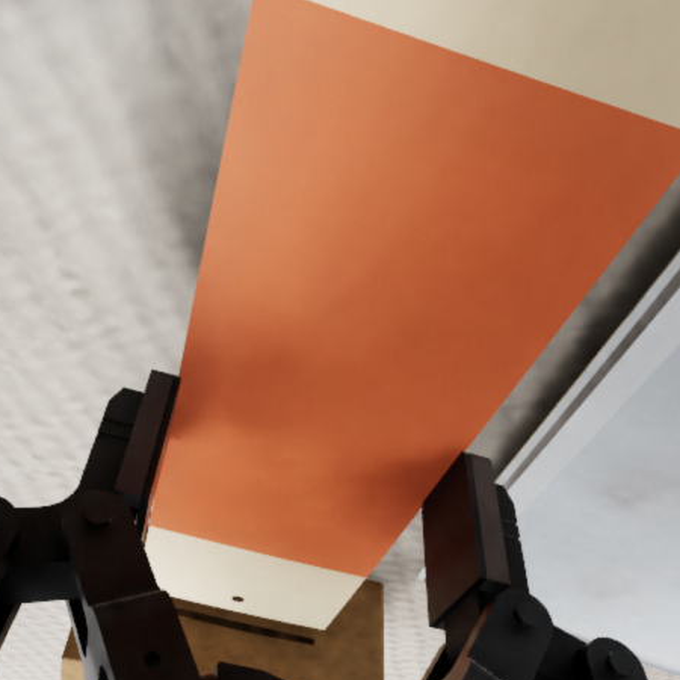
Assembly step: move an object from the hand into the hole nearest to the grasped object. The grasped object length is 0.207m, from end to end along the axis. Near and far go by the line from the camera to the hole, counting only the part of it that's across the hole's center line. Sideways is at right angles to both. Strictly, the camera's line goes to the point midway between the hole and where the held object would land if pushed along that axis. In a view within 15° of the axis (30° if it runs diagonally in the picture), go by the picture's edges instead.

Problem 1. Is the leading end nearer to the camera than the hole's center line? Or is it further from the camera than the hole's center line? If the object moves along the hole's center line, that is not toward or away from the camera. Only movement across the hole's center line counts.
nearer
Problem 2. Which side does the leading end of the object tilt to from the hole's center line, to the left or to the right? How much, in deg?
0.6° right
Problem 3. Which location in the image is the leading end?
(232,609)
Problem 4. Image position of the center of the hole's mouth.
(224,622)
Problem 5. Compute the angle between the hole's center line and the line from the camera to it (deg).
28.7
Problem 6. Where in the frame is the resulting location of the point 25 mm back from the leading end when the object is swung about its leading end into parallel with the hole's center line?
(249,574)
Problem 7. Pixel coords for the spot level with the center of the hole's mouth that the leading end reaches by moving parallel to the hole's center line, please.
(222,629)
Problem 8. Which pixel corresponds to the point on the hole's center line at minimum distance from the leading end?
(234,602)
